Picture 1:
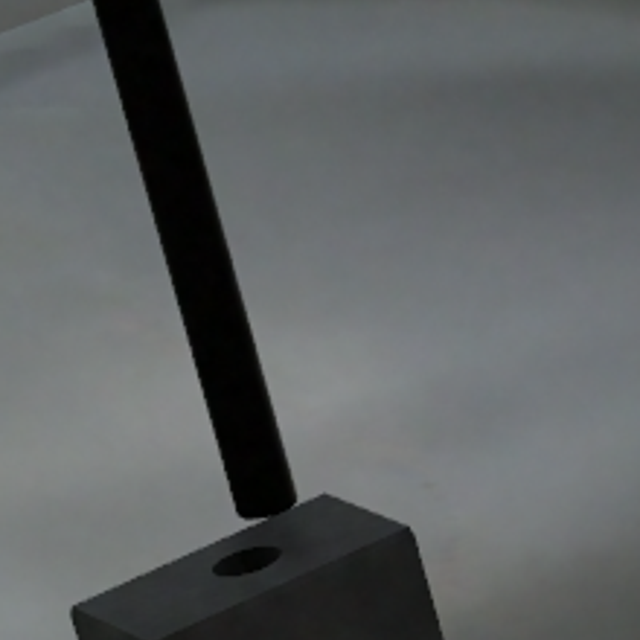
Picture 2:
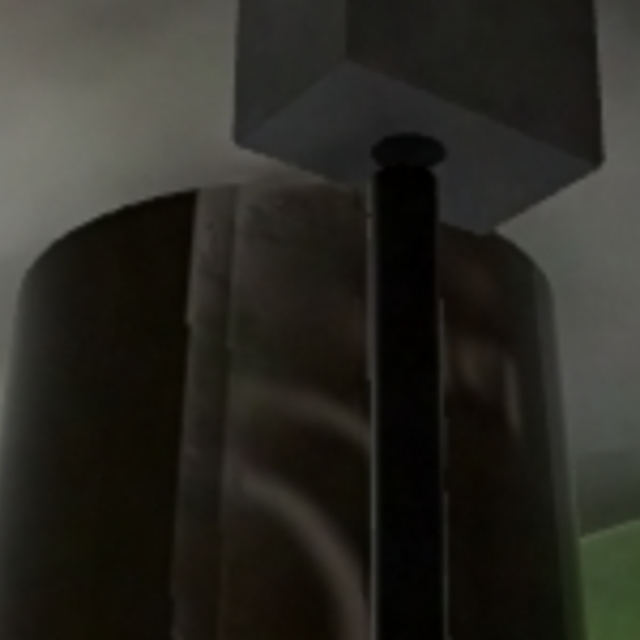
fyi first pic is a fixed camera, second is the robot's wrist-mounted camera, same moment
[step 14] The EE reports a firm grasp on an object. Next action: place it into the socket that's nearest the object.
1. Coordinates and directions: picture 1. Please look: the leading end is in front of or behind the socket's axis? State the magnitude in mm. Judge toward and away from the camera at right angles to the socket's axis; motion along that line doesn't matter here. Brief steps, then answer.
Picture 1: leading end at (267, 506), socket at (246, 561)
Picture 2: leading end at (403, 181), socket at (408, 153)
Let g be the gap along the axis, d the offset away from picture 1's camera, and s the offset to the right in picture 1
s ≈ 2.4 mm
In picture 1 it looks 3.2 mm out along the axis: 0.94 g + 0.34 d = 3.2
In picture 2 it looks -0.3 mm across the axis (right is positive): -0.87 d - 0.49 s = -0.3
Solving: g = 3.8 mm, d = -1.0 mm
So: in front, 1.0 mm
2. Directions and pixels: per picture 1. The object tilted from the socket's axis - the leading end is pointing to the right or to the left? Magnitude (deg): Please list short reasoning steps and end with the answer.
Leading end at (267, 506)
30 mm back along its center line: (151, 90)
If it were straight, that would be at (147, 89)
The difference has a component of 3.2 px to the right
At about 15.32 px/mm, that's 3.2 / 15.32 = 0.2 mm
Its tail end leans asin(0.2 / 30) = 0° that way
So: 0°
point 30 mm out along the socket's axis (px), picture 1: (126, 148)
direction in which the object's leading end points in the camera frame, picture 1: [0.25, 0.89, 0.38]
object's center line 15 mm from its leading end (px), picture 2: (407, 398)
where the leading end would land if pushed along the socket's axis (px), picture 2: (403, 132)
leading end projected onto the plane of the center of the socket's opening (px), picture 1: (282, 556)
